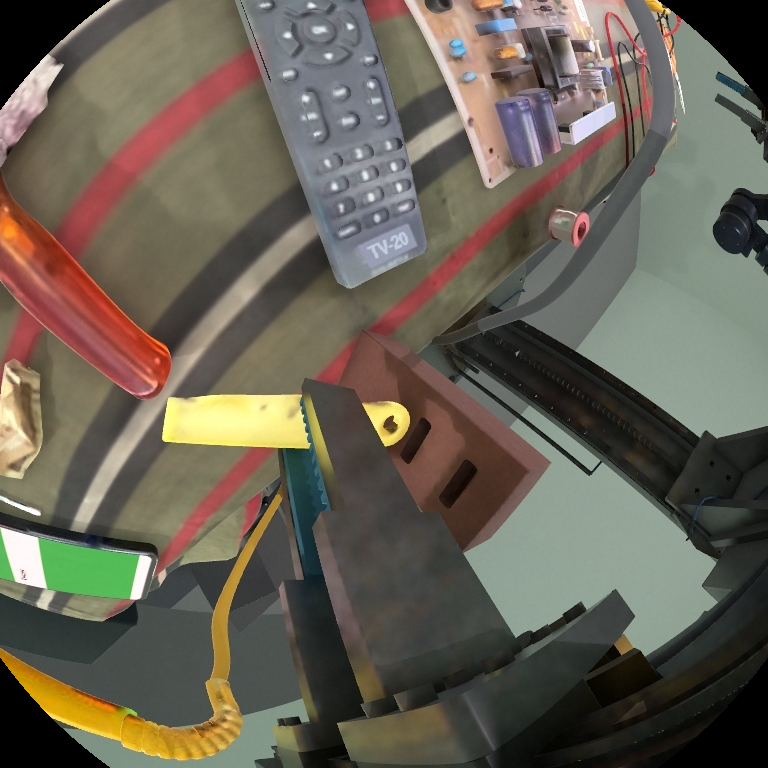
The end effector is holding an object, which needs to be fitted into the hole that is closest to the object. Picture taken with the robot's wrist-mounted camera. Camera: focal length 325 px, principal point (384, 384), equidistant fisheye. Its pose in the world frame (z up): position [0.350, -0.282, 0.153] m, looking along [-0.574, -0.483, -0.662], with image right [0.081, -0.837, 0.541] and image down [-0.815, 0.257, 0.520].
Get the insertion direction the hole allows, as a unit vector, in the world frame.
[-0.41, -0.91, 0.00]
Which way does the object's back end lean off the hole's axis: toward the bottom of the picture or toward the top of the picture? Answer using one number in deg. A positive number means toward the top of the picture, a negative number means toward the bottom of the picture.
-1
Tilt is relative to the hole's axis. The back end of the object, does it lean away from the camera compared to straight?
Yes
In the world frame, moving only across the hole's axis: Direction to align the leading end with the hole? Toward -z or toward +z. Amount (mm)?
+z, 4.2 mm
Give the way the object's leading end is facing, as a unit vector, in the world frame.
[-0.36, -0.93, 0.06]
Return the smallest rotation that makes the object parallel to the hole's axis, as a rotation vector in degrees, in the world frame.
[3, -1, -3]
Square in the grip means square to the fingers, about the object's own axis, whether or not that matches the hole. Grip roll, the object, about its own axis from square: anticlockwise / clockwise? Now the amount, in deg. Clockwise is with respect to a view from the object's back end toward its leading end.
anticlockwise, 13°
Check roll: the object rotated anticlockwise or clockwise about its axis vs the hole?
anticlockwise
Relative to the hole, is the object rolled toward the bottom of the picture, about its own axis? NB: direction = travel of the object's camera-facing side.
no
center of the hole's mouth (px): (415, 441)
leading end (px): (406, 425)
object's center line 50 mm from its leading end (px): (288, 423)
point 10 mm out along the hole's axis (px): (398, 441)
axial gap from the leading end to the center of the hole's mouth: 4.9 mm
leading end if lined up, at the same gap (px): (407, 441)
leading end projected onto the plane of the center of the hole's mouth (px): (414, 425)
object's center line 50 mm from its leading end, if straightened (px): (294, 421)
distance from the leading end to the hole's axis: 6.6 mm
